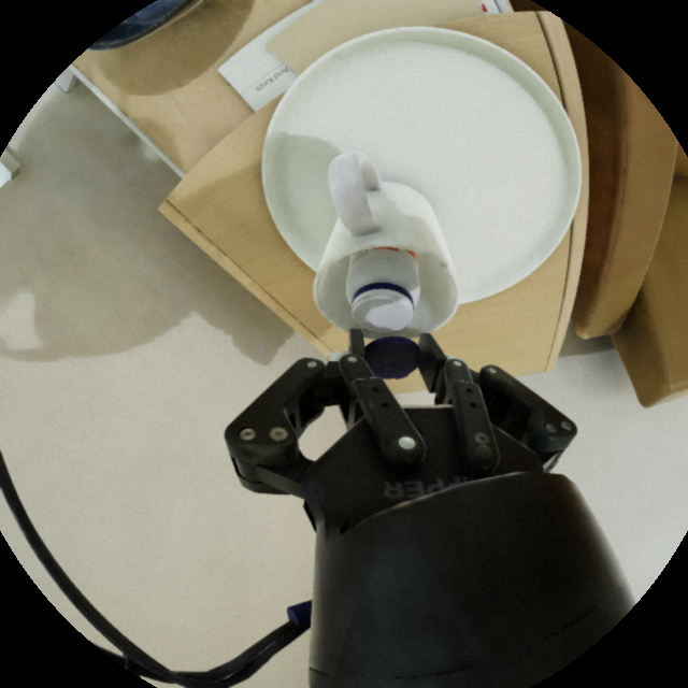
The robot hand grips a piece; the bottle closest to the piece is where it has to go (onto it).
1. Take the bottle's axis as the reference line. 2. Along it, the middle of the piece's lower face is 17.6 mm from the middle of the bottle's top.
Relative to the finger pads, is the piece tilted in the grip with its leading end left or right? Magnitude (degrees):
Hard to tell from this view: somewhere between 5° left and 29° right. A closer look or another angle would help.
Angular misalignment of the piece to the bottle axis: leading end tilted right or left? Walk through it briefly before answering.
Leading end at [390, 357]
10 mm back along its center line: [392, 370]
If it were straight, that would be at [390, 371]
The difference has a component of 1.8 px right
At about 1.65 px/mm, that's 1.8 / 1.65 = 1.1 mm
Its rear end leans asin(1.1 / 10) = 6° that way, so its leading end points left
So: left
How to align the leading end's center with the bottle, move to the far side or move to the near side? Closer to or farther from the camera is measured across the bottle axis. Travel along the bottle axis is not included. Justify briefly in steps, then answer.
Leading end at [390, 357], bottle at [382, 317]
Gap along the axis ≈ 17.6 mm
Pushed straight on, it lands at [391, 333]
Its miss has a component of 15.5 px to the far side
Scale that way ≈ 0.91 px/mm
Offset = 15.5 / 0.91 = 17.0 mm
So: near side
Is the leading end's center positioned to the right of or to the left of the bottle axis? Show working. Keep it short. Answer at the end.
Leading end at [390, 357], bottle at [382, 317]
Gap along the axis ≈ 17.6 mm
Pushed straight on, it lands at [391, 333]
Its miss has a component of 9.6 px right
Scale that way ≈ 1.58 px/mm
Offset = 9.6 / 1.58 = 6.1 mm
So: right
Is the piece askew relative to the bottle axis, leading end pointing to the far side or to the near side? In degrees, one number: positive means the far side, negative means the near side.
+9
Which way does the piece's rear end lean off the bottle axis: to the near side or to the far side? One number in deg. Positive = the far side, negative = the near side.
-9
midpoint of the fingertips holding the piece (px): [389, 342]
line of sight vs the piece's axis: 53°
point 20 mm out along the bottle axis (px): [380, 346]
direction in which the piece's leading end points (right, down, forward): [0.02, -0.76, 0.65]
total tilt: 11°
